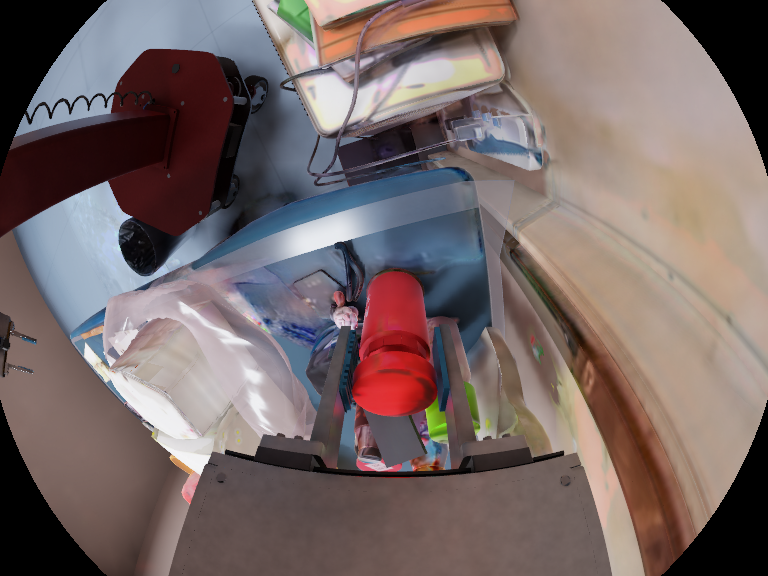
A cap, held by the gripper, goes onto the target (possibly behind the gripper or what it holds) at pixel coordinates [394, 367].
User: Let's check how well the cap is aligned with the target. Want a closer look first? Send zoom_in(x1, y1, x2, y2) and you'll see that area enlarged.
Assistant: zoom_in(340, 320, 460, 440)
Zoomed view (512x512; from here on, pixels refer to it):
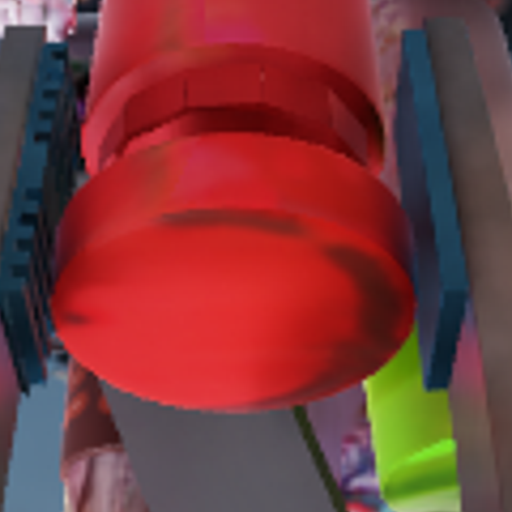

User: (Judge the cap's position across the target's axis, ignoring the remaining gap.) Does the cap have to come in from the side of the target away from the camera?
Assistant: No

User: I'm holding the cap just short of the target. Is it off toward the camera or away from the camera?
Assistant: It's off toward the camera.

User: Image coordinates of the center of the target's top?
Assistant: (234, 200)

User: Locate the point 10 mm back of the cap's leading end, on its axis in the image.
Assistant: (233, 311)

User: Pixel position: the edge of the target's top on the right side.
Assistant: (372, 199)

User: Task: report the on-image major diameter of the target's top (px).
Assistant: 274

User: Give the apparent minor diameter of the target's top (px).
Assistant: 179

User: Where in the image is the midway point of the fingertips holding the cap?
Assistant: (235, 86)

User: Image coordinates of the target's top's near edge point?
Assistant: (235, 101)

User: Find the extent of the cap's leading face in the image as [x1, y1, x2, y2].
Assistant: [56, 129, 413, 347]

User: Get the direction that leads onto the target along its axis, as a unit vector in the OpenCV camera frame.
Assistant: [0.04, -0.53, 0.85]

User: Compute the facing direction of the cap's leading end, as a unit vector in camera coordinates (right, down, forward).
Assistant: [0.04, -0.54, 0.84]

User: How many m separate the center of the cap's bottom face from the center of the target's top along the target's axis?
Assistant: 0.0174 m

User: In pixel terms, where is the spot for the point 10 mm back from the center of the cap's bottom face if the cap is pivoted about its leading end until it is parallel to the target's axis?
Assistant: (234, 311)

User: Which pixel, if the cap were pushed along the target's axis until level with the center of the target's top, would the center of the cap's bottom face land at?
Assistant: (235, 158)

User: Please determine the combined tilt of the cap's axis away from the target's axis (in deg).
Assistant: 1

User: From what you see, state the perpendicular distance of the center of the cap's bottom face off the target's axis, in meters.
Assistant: 0.0094
